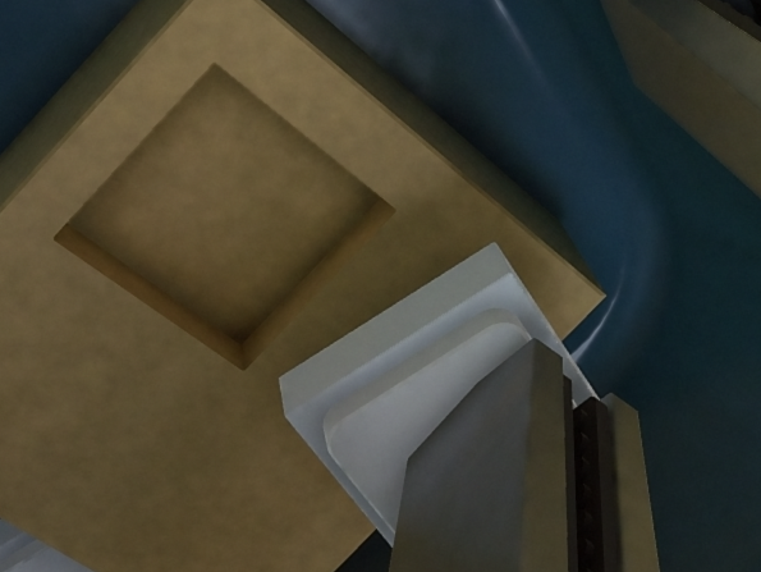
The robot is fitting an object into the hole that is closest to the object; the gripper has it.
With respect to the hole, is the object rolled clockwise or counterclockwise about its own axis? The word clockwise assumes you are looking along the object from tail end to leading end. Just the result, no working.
Clockwise
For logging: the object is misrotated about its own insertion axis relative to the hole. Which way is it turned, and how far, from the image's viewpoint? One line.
clockwise 15 degrees
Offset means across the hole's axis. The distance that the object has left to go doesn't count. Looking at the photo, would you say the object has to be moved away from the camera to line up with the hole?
No
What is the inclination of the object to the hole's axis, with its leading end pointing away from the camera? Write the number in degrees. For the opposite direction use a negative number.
0
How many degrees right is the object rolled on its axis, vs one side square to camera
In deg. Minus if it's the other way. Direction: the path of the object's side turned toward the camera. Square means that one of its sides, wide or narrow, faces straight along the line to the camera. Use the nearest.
-14
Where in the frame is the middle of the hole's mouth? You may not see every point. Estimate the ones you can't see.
(229, 224)
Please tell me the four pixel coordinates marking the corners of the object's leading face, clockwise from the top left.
(277, 377), (494, 240), (611, 417), (412, 544)
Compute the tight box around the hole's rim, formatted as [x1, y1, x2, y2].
[51, 61, 397, 371]
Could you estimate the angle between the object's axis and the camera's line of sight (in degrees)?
31°
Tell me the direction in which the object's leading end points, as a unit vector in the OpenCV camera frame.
[-0.27, -0.40, 0.87]
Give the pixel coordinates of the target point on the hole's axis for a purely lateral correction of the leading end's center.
(240, 328)
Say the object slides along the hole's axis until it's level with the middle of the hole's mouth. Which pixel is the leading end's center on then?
(413, 290)
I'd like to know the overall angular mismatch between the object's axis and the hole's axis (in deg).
1°
